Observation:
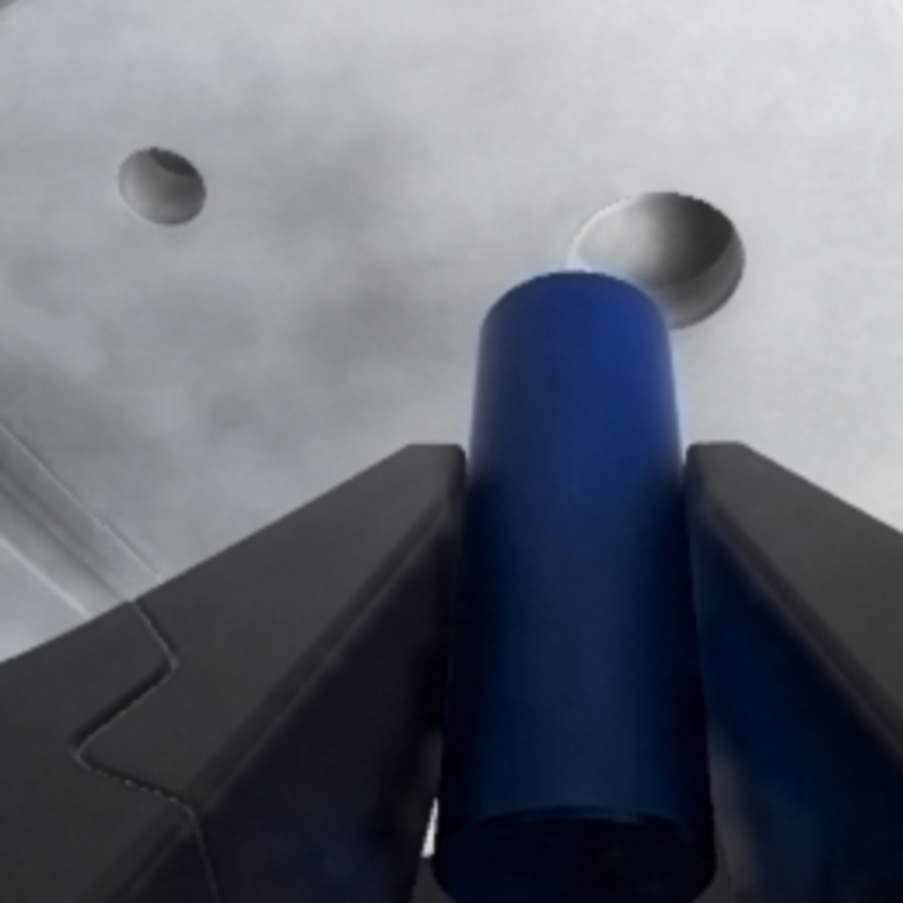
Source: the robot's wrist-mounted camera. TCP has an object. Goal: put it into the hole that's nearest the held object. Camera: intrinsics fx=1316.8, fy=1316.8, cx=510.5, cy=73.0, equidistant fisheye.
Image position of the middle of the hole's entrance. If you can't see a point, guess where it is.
(656,266)

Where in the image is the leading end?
(574,344)

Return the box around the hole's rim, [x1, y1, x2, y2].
[570, 195, 742, 333]

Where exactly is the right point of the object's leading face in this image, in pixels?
(671,338)

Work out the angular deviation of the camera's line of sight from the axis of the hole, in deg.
37

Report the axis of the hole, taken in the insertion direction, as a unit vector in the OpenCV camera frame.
[0.03, -0.47, 0.88]

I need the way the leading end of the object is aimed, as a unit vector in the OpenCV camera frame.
[0.03, -0.46, 0.89]

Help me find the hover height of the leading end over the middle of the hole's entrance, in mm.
21

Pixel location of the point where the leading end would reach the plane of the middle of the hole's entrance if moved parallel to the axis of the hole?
(571,206)

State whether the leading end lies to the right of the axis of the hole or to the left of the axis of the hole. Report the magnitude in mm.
8 mm left

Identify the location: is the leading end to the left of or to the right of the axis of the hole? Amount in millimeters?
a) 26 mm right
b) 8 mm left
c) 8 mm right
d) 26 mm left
b

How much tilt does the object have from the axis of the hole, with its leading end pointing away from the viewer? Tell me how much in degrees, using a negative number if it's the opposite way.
1

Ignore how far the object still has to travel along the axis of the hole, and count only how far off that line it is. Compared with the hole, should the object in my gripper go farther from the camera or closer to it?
It should go farther from the camera.

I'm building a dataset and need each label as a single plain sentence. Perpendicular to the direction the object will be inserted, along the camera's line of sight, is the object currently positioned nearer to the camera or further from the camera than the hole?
It is positioned nearer to the camera.

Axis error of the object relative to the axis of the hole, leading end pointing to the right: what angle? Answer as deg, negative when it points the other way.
0
